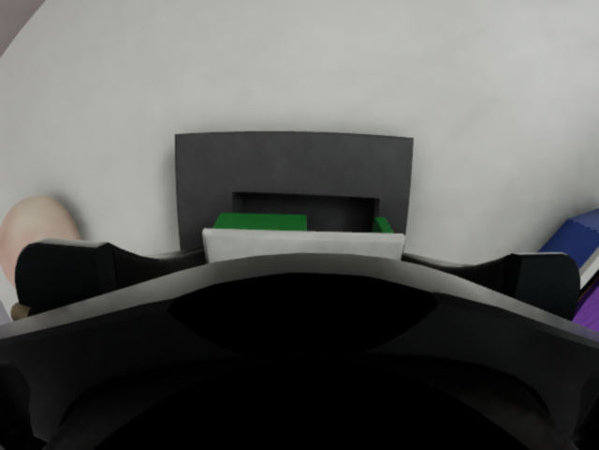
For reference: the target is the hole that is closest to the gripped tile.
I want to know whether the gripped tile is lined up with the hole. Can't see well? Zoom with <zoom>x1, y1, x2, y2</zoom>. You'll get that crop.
<zoom>140, 140, 410, 410</zoom>
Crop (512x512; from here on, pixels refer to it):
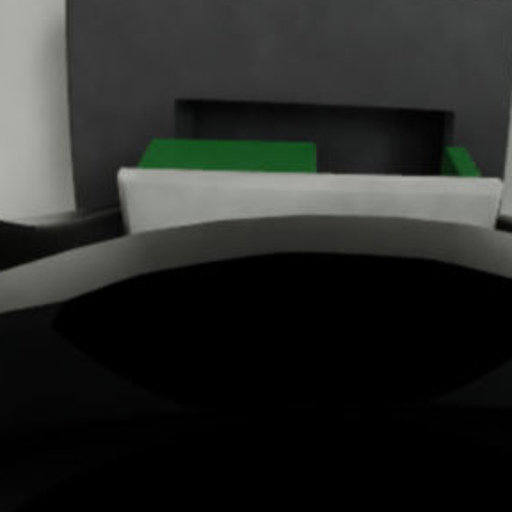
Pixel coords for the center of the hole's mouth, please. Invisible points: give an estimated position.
(308, 212)
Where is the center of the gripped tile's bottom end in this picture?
(305, 248)
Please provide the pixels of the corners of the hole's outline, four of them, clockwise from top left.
(174, 98), (454, 111), (433, 316), (182, 297)
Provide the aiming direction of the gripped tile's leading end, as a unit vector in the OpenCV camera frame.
[0.00, -0.43, 0.90]
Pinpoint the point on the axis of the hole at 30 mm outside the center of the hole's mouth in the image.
(289, 272)
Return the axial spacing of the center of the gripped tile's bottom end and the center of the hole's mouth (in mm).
10.7
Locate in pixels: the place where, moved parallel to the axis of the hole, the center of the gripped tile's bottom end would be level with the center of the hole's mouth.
(310, 229)
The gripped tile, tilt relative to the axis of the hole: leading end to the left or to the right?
left
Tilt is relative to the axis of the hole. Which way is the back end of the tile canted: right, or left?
It's canted right.
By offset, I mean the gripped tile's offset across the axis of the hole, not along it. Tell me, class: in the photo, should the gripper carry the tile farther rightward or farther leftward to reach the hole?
It should carry it farther leftward.
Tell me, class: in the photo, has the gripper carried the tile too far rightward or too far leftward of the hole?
It has carried it too far rightward.
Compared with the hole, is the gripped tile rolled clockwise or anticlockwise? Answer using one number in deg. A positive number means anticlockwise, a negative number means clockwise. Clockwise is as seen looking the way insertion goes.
-1
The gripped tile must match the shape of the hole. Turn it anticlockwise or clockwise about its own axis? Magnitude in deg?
1° anticlockwise
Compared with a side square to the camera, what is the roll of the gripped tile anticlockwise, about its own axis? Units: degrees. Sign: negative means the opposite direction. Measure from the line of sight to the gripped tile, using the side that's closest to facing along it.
-2
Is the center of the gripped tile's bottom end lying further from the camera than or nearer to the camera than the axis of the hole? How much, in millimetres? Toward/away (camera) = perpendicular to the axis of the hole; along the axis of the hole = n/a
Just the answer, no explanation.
3.5 mm further
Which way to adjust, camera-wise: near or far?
Near.
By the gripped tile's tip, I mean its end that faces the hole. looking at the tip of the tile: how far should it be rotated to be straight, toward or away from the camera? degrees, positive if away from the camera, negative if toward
+9°
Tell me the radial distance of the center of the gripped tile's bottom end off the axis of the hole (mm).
3.9
